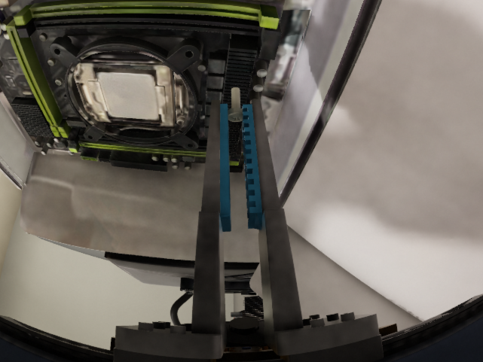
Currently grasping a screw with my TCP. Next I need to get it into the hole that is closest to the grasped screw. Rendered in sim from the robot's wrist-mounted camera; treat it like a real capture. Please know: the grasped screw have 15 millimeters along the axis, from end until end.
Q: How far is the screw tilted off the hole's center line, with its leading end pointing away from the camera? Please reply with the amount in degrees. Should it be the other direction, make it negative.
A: -14
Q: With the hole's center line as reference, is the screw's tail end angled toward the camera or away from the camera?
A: away
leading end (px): (235, 88)
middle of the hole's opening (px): (189, 54)
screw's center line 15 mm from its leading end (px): (236, 118)
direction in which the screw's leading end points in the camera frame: [-0.03, -0.88, 0.47]
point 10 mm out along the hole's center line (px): (186, 66)
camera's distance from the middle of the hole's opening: 14.2 cm
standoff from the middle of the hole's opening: 24 mm
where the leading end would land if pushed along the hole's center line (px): (234, 58)
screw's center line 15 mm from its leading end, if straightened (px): (235, 113)
